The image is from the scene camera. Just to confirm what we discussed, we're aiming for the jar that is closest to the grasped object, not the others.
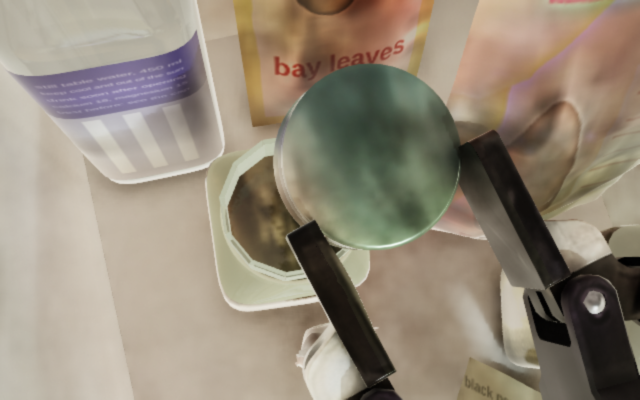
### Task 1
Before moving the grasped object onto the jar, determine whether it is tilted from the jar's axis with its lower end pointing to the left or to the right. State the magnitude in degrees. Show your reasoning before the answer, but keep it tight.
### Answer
Lower end at (358, 162)
10 mm back along its center line: (368, 159)
If it were straight, that would be at (363, 151)
The difference has a component of 4.0 px to the right
At about 4.09 px/mm, that's 4.0 / 4.09 = 1.0 mm
Its top leans asin(1.0 / 10) = 6° that way, so its lower end points to the left
So: 6° left

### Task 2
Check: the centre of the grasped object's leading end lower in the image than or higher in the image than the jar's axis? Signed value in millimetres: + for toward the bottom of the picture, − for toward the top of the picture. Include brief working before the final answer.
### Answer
Lower end at (358, 162), jar at (292, 204)
Gap along the axis ≈ 10.1 mm
Pushed straight on, it lands at (353, 171)
Its miss has a component of 33.4 px toward the top of the picture
Scale that way ≈ 3.6 px/mm
Offset = 33.4 / 3.6 = 9.3 mm
So: -9.3

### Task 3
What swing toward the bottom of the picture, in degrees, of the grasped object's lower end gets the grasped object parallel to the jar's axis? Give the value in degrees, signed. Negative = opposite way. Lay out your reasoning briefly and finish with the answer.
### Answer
Lower end at (358, 162)
10 mm back along its center line: (368, 159)
If it were straight, that would be at (363, 151)
The difference has a component of 7.4 px toward the bottom of the picture
At about 3.98 px/mm, that's 7.4 / 3.98 = 1.9 mm
Its top leans asin(1.9 / 10) = 11° that way, so its lower end points toward the top of the picture
So: +11
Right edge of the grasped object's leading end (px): (441, 164)
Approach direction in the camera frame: [-0.08, 0.20, 0.98]
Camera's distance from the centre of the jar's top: 17.3 cm
